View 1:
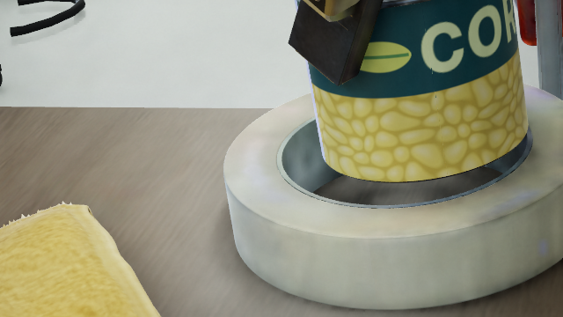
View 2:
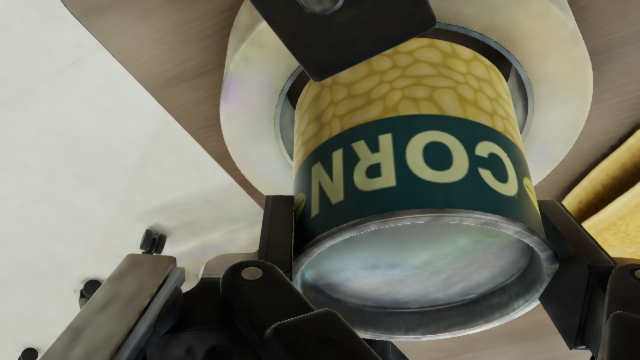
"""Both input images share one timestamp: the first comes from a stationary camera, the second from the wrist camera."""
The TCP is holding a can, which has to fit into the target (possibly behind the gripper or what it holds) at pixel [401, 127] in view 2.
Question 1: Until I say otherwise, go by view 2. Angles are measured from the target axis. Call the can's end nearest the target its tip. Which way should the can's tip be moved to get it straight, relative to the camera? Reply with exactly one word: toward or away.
away
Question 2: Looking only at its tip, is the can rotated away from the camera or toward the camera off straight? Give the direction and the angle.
Toward the camera, 4°
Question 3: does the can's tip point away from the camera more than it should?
no
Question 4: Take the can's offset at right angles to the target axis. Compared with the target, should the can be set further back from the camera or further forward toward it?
Further back
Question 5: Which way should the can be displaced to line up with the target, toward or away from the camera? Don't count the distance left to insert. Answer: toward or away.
away
